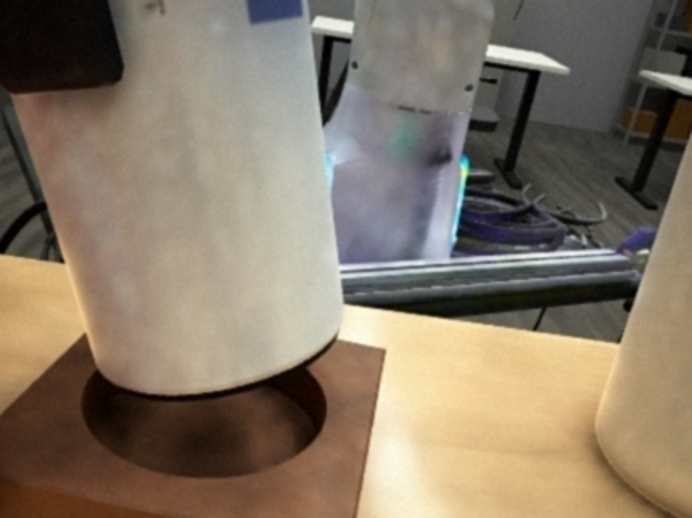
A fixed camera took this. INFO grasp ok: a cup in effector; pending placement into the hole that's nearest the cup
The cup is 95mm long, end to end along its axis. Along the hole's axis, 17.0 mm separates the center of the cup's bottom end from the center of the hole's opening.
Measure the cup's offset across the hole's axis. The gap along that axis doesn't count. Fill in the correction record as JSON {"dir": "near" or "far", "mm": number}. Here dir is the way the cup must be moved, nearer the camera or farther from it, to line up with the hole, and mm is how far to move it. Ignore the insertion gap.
{"dir": "near", "mm": 2}

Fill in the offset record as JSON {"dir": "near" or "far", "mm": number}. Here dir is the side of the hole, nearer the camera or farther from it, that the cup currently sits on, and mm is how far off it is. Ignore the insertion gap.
{"dir": "far", "mm": 2}

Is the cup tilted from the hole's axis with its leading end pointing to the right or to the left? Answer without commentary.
right

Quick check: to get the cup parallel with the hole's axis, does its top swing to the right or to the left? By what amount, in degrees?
right, 16°

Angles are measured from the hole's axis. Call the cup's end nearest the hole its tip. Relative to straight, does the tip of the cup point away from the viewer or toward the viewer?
toward

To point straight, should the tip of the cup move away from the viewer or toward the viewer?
away
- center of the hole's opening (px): (209, 395)
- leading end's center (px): (225, 341)
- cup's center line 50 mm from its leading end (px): (183, 149)
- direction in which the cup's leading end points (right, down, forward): [0.12, 0.88, 0.46]
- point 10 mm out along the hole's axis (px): (211, 365)
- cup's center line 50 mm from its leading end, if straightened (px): (240, 153)
